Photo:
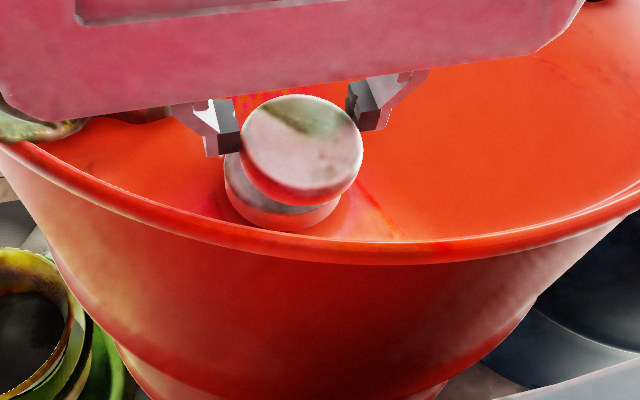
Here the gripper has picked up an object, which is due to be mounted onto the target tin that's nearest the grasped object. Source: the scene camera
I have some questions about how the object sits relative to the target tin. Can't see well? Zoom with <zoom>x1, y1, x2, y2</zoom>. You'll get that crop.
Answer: <zoom>160, 40, 400, 280</zoom>
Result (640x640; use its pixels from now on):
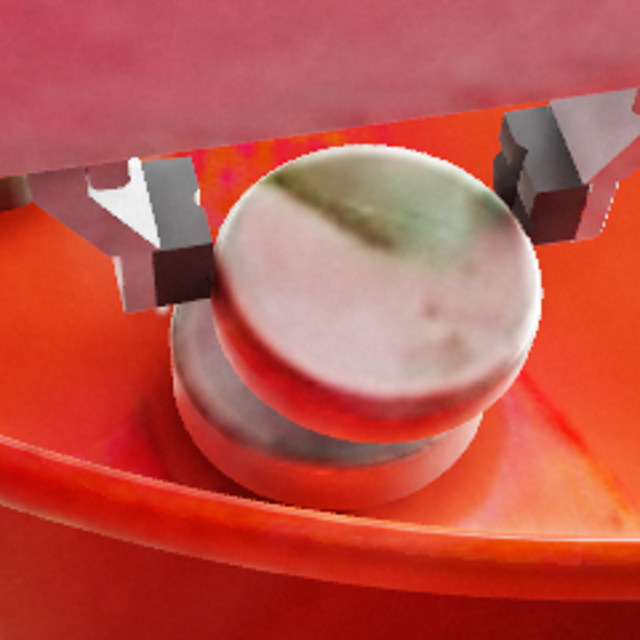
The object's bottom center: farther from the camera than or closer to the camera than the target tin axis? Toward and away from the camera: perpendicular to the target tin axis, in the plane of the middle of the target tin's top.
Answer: Closer
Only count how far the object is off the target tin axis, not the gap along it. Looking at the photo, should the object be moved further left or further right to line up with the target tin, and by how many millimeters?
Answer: Further left, 6.2 mm
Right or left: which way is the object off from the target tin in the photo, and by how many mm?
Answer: Right, 6.2 mm
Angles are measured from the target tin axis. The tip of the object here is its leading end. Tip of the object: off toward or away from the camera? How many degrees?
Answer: Away, 3.9°
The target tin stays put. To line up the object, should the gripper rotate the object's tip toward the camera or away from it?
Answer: Rotate the tip 3.9° toward the camera.
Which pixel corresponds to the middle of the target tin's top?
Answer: (334, 330)
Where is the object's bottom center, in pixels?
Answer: (374, 301)
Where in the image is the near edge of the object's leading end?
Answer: (362, 445)
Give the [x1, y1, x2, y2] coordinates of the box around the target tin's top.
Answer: [169, 207, 495, 469]
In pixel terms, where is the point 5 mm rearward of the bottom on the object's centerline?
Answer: (377, 285)
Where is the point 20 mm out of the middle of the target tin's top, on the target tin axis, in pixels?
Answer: (340, 258)
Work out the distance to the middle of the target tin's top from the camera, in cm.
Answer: 26.0 cm
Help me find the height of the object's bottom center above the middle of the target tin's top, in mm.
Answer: 11.5 mm
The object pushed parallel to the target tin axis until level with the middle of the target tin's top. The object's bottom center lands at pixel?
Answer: (370, 341)
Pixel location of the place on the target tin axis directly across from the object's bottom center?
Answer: (337, 290)
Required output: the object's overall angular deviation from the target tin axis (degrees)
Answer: 4.2°
